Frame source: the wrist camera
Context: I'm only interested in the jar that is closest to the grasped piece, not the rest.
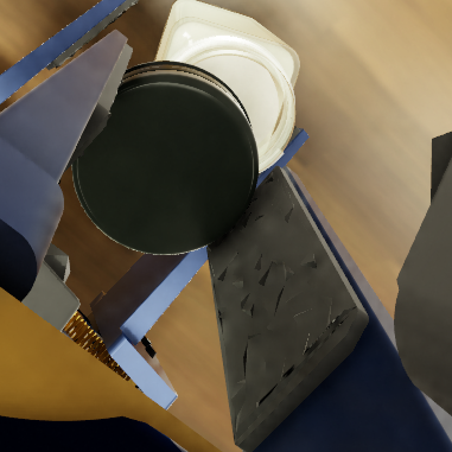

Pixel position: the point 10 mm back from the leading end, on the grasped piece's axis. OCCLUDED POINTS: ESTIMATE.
(165, 163)

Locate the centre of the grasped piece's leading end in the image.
(165, 146)

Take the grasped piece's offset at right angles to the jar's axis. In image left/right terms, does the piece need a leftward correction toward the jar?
No

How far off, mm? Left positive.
16.1 mm

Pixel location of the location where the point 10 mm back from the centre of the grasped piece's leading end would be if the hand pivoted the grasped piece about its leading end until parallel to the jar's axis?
(164, 163)

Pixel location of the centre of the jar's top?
(227, 115)

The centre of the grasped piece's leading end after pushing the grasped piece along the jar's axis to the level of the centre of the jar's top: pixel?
(166, 128)

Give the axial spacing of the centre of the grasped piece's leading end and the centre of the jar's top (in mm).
13.7 mm

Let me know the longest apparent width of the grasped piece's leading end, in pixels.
177 px

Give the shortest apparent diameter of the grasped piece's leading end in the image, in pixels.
169 px

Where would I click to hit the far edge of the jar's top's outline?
(235, 181)

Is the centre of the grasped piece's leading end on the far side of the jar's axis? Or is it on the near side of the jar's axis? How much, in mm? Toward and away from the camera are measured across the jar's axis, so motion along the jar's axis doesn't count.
far side, 1.4 mm

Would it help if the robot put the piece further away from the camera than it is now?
No
